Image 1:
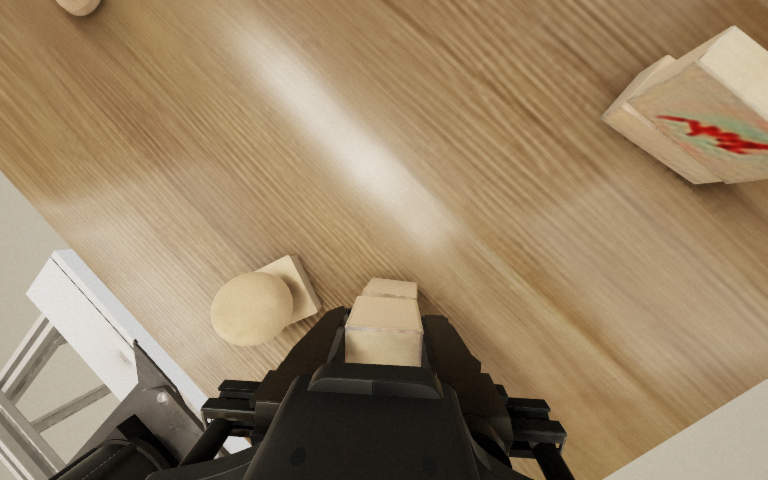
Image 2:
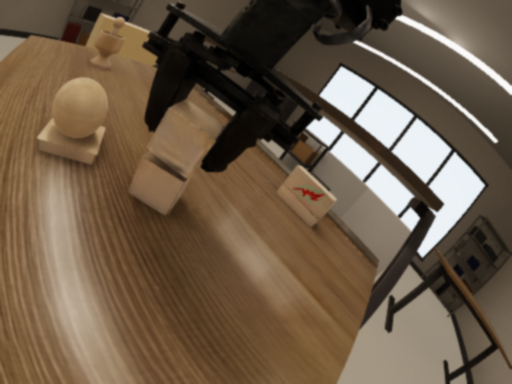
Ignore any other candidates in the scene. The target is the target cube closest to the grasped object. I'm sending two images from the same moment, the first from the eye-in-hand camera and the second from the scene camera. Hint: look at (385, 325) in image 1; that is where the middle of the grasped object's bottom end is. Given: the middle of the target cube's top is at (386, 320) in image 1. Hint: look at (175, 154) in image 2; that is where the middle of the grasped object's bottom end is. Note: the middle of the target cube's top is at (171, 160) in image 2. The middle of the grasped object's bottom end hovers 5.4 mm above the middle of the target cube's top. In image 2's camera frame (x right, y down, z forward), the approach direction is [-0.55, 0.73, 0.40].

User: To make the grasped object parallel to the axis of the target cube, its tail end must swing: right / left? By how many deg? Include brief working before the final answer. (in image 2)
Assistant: Leading end at (175, 154)
20 mm back along its center line: (191, 128)
If it were straight, that would be at (189, 126)
The difference has a component of 2.9 px right
At about 1.69 px/mm, that's 2.9 / 1.69 = 1.7 mm
Its tail end leans asin(1.7 / 20) = 5° that way, so its leading end points left
Final answer: Left, 5 deg

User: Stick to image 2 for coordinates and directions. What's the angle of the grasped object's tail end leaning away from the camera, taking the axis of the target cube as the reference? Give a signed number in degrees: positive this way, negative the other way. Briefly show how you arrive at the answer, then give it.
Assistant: If it were straight, the grasped object would be seen about 64° from end-on
It's seen about 60° from end-on
Its tail end leans 64 - 60 = 4° closer to the camera, so its leading end points farther from the camera
Final answer: -4
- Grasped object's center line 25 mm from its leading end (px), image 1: (383, 357)
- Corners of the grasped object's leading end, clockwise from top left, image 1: (357, 295), (418, 299), (414, 354), (354, 349)
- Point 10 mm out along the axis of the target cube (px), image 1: (384, 328)
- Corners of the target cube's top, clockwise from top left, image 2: (141, 155), (161, 142), (198, 164), (184, 182)
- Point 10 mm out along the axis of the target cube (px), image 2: (178, 147)
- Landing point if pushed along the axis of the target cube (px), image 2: (171, 161)
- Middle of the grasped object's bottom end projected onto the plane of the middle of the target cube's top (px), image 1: (387, 320)
